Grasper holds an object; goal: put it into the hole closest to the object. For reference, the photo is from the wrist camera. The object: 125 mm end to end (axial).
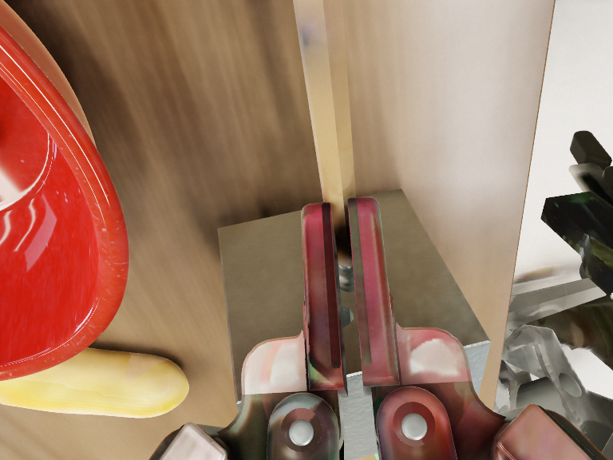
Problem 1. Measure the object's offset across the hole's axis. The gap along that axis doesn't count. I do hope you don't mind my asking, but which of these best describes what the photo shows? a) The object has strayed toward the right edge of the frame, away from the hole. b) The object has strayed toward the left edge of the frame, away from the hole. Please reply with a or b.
a
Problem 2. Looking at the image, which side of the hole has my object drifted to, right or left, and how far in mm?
Right, 3.3 mm
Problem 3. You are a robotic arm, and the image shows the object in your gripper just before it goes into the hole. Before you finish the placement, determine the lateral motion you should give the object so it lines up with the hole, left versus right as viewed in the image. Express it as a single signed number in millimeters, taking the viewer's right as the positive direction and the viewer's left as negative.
-3.3 mm
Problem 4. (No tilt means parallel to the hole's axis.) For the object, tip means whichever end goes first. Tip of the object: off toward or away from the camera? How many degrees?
Away, 10°
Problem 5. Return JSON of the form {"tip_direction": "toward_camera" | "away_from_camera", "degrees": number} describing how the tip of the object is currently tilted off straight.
{"tip_direction": "away_from_camera", "degrees": 10}
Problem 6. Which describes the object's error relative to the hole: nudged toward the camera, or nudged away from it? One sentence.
It's nudged away from the camera.
